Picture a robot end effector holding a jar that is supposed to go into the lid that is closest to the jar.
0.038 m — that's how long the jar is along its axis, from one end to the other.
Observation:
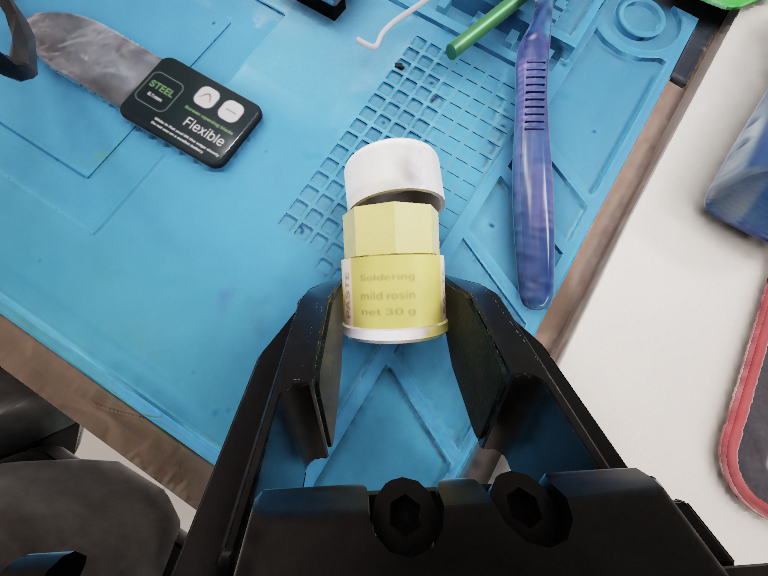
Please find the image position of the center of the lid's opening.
(396, 212)
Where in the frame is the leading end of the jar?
(390, 214)
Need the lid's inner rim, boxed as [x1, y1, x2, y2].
[351, 190, 441, 229]
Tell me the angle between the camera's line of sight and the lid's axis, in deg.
66.6°
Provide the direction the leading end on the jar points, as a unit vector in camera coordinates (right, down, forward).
[-0.04, -1.00, -0.04]
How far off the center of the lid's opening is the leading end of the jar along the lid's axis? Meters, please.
0.0044 m
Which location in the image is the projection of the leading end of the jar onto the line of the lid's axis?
(397, 224)
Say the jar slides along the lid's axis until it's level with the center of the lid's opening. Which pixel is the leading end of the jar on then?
(389, 201)
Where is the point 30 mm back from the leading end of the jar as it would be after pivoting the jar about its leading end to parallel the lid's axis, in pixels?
(401, 306)
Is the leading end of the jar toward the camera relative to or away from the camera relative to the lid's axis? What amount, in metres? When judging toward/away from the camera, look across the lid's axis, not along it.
Toward, 0.0099 m
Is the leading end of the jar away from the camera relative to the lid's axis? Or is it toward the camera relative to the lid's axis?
Toward
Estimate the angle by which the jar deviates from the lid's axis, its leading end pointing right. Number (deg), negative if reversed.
4.7
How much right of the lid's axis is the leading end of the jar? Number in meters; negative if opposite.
-0.0020
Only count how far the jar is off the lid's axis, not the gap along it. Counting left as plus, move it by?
-2.0 mm
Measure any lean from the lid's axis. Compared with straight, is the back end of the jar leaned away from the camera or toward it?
Away from the camera
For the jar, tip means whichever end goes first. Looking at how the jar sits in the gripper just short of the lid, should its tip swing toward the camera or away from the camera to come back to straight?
Its tip should swing 11.0° away from the camera.
